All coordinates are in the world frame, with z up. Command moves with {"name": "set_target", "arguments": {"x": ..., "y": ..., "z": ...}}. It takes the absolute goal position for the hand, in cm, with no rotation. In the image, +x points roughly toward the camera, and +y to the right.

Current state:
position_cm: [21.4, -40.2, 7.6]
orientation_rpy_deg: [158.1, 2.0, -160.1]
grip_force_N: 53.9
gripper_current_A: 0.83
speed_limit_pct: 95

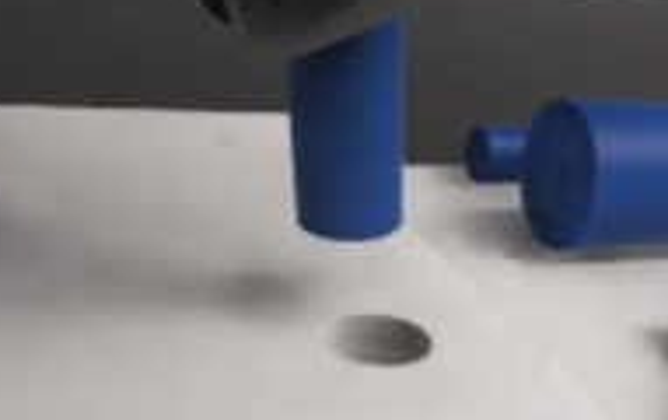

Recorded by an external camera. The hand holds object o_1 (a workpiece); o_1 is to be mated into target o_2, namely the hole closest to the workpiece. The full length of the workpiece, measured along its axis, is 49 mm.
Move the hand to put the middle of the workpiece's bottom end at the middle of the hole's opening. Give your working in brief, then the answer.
Now at [21.4, -40.2, 7.6]
Move by [1.0, 0.5, -1.4]
x: 21.4 + 1.0 = 22.4
y: -40.2 + 0.5 = -39.7
z: 7.6 - 1.4 = 6.2
Answer: {"name": "set_target", "arguments": {"x": 22.4, "y": -39.7, "z": 6.2}}
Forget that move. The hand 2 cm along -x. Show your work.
Now at [21.4, -40.2, 7.6]
Move by [-2.0, 0.0, 0.0]
x: 21.4 - 2.0 = 19.4
y: -40.2 + 0.0 = -40.2
z: 7.6 + 0.0 = 7.6
Answer: {"name": "set_target", "arguments": {"x": 19.4, "y": -40.2, "z": 7.6}}
